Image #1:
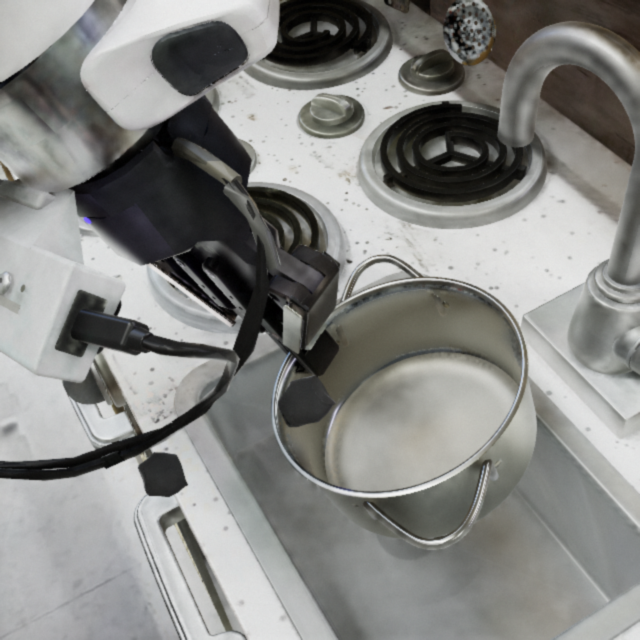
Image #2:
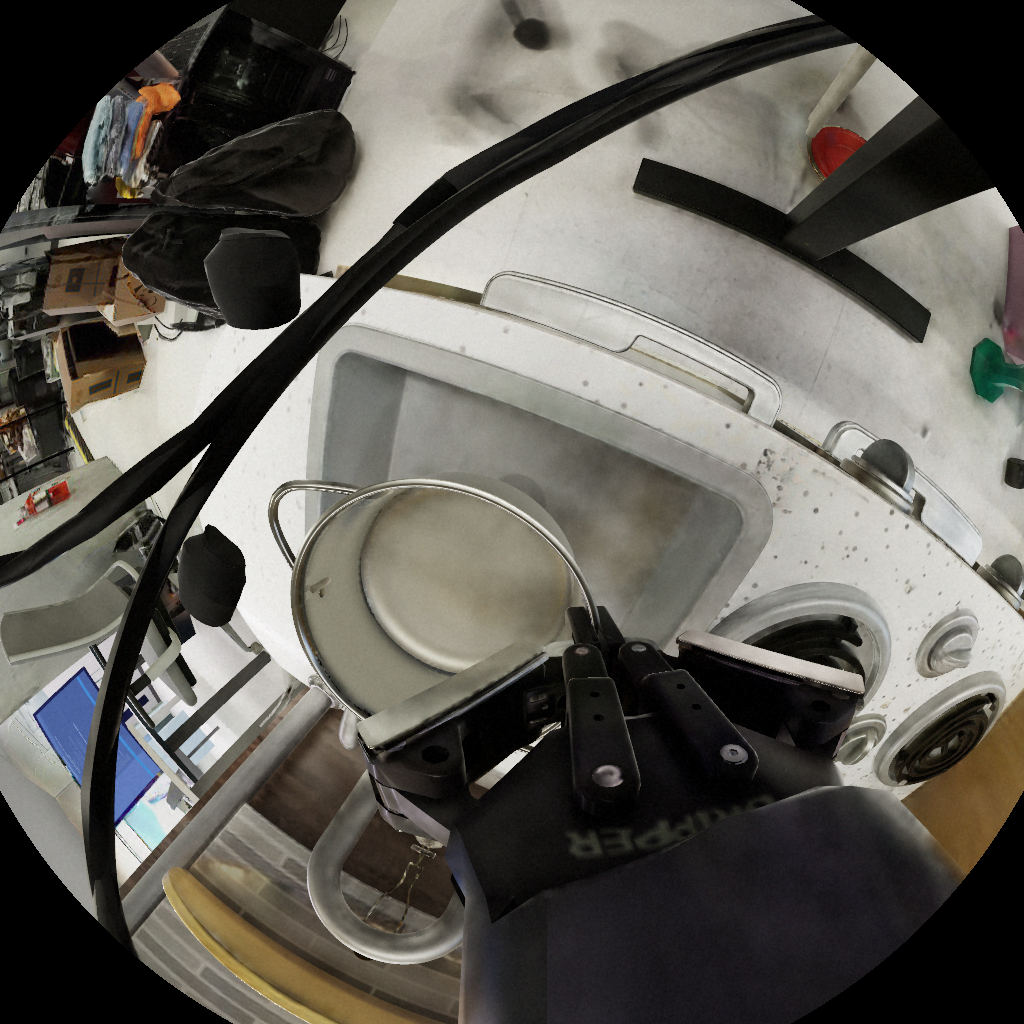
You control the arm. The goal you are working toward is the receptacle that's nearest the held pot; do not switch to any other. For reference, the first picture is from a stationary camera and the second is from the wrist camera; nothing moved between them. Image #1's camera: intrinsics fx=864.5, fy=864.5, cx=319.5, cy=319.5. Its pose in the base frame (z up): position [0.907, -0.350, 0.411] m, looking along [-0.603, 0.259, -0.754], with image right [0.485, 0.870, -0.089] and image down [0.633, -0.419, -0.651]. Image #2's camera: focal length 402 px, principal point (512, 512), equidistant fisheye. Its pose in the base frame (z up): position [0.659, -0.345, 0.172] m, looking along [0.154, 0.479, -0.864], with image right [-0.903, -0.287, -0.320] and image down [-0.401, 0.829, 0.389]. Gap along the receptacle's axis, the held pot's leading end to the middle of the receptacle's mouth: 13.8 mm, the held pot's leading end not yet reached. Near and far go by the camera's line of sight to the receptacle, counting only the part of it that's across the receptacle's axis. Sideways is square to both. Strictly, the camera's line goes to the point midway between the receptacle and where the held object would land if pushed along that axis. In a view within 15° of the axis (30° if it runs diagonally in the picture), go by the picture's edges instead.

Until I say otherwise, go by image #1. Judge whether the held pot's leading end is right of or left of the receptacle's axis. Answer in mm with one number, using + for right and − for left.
+11.0
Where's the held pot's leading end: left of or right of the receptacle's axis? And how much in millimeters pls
Right, 11.0 mm
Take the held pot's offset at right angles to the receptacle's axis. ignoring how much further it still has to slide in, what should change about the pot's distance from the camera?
make it closer
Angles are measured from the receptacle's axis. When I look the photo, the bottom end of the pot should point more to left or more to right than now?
left
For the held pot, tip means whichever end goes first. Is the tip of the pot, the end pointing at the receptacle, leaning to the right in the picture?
Yes
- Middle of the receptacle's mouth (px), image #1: (406, 468)
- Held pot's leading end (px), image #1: (427, 443)
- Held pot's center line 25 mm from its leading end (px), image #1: (413, 418)
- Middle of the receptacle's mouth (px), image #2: (480, 550)
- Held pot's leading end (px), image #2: (464, 581)
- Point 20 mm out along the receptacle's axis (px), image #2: (464, 568)
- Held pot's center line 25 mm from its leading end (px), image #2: (453, 603)
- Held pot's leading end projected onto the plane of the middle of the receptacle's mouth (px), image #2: (474, 568)
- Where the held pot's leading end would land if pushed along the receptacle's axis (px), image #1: (427, 457)
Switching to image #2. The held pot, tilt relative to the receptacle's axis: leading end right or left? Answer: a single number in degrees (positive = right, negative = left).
-5
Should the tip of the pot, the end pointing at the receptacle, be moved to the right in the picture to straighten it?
Yes
